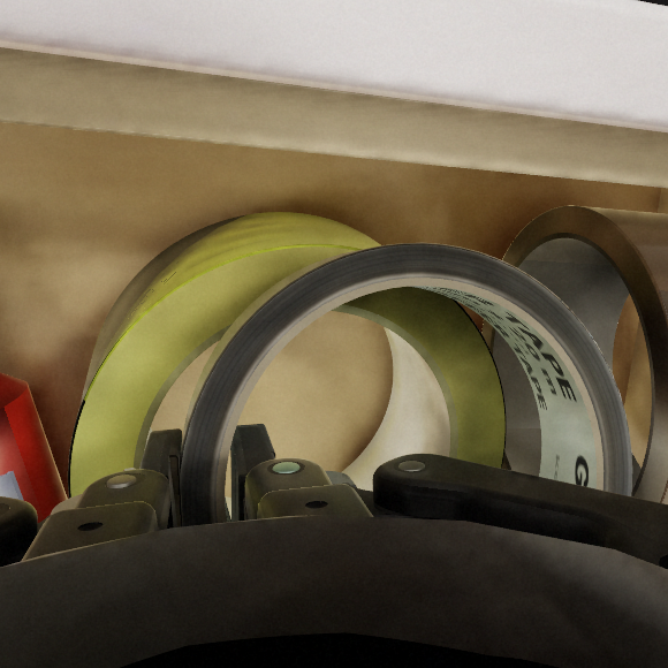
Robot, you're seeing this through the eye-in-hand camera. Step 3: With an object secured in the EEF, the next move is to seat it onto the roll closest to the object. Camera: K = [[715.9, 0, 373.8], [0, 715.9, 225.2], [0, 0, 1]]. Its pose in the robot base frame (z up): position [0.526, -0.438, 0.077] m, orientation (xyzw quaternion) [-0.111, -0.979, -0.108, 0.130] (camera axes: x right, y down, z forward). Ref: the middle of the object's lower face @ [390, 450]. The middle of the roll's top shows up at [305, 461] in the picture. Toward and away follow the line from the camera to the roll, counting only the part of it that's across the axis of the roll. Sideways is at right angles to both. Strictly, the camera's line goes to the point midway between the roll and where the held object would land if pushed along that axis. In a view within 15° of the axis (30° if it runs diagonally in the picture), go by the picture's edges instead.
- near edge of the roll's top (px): [205, 269]
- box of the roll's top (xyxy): [67, 244, 506, 658]
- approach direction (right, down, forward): [-0.28, -0.18, 0.94]
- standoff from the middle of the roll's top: 1.51 cm
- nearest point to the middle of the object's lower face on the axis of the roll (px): [317, 494]
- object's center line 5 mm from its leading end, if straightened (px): [397, 461]
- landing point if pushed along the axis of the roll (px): [372, 421]
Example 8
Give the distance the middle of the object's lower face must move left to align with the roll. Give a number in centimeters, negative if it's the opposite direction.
1.88
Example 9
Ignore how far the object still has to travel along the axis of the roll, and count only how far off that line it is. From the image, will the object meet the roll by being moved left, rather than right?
Yes
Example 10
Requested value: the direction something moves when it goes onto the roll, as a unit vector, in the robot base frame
[0.00, 0.00, -1.00]
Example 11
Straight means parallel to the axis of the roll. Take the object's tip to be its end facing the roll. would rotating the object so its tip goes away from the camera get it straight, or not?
no
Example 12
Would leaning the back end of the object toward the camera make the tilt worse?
Yes
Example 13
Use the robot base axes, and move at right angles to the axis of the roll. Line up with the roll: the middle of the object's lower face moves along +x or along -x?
+x
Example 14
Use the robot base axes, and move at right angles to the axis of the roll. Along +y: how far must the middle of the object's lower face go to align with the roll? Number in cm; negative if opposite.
0.47
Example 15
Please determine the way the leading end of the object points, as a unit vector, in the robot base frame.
[0.01, 0.26, -0.97]
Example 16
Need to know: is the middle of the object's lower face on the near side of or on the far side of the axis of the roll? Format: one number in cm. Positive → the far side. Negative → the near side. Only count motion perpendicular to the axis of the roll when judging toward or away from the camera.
-0.08
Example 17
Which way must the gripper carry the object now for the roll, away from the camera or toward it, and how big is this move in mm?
Away from the camera, 0.8 mm.
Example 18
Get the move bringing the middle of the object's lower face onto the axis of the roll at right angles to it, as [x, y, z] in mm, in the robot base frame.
[18.2, 4.7, 0.0]
